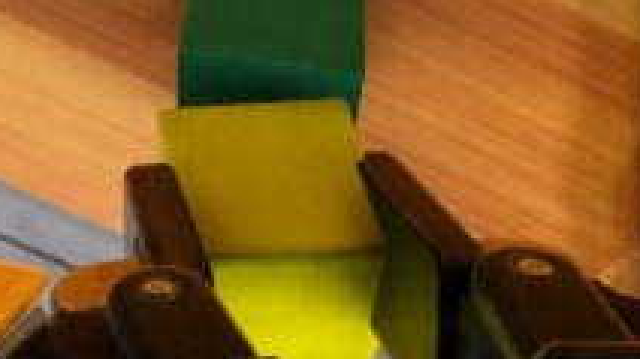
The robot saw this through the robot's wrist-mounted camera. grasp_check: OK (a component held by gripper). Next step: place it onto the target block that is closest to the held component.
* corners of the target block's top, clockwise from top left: (176, 51), (367, 73), (345, 192), (173, 169)

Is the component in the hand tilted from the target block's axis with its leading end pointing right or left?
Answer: left

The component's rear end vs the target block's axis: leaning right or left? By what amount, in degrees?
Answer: right, 15°

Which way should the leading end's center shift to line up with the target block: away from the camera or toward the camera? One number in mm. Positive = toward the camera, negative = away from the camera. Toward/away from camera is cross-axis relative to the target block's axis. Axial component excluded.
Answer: +4

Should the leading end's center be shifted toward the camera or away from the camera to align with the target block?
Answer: toward
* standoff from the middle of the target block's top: 6 mm

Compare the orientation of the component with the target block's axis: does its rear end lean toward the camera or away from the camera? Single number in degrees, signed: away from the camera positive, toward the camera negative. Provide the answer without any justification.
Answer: -4

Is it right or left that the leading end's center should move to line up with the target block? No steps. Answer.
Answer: right

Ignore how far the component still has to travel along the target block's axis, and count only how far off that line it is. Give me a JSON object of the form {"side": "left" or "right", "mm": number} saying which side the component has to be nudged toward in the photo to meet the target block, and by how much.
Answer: {"side": "right", "mm": 2}
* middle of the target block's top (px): (264, 124)
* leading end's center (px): (246, 166)
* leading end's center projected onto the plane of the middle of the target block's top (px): (249, 137)
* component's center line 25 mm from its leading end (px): (276, 296)

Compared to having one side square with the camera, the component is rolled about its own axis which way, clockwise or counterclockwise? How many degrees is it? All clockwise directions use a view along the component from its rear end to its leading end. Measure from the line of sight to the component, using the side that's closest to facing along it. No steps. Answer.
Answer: clockwise, 12°

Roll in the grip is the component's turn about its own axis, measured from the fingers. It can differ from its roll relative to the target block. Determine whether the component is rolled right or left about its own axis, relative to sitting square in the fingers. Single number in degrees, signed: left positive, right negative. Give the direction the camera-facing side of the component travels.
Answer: +2
